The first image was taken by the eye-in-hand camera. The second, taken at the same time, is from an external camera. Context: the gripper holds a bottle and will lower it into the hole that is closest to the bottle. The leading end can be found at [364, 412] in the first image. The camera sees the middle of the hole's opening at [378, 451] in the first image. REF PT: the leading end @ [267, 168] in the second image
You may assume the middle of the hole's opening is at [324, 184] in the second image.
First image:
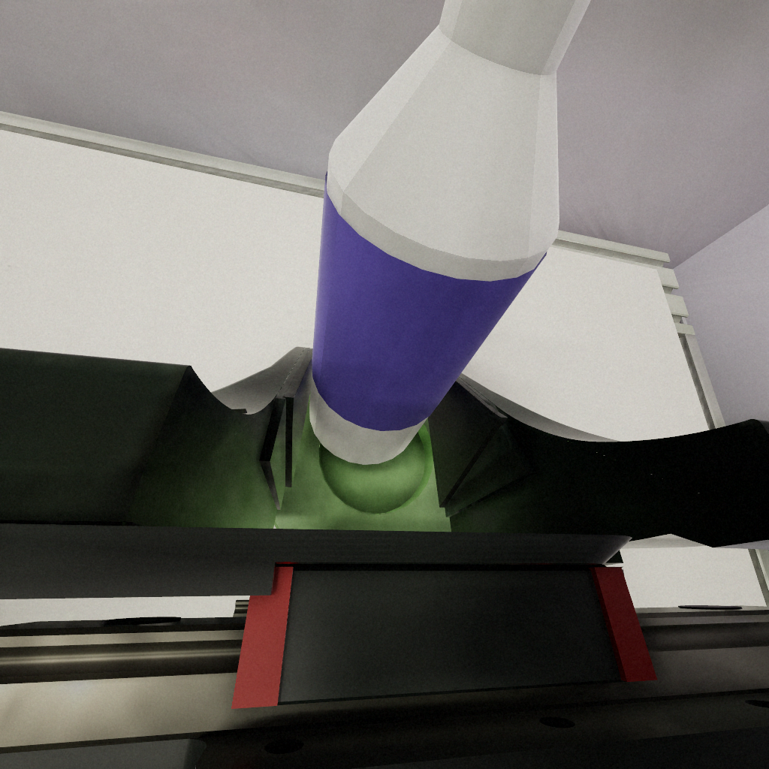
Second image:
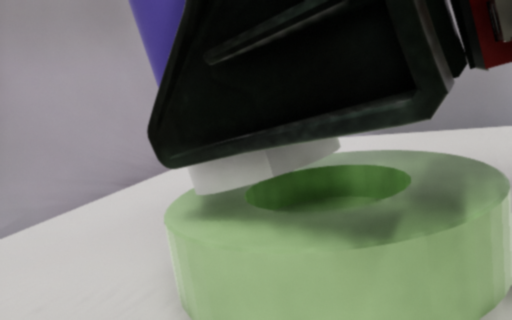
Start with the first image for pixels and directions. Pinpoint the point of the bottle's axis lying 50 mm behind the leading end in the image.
[389, 344]

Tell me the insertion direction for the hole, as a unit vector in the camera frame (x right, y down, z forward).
[-0.21, 0.35, 0.91]

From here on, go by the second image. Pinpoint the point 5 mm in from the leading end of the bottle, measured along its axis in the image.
[262, 154]

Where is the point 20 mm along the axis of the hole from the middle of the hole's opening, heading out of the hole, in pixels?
[317, 125]

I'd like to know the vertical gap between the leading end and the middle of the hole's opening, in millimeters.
8.2 mm

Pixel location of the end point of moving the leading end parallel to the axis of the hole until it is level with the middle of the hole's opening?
[270, 192]

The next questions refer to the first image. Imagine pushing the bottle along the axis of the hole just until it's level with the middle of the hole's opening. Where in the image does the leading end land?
[361, 417]

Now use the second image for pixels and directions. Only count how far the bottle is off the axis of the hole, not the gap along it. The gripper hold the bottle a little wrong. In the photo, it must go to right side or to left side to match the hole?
Right side

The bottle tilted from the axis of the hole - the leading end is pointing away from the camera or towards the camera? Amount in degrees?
Towards, 5°

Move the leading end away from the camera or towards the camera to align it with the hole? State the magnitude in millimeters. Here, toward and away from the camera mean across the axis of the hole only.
Away, 1.5 mm

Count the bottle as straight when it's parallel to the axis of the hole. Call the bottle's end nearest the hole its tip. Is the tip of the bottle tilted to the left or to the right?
The tip is tilted to the right.

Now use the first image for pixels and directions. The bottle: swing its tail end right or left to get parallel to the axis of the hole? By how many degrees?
Left, 1°
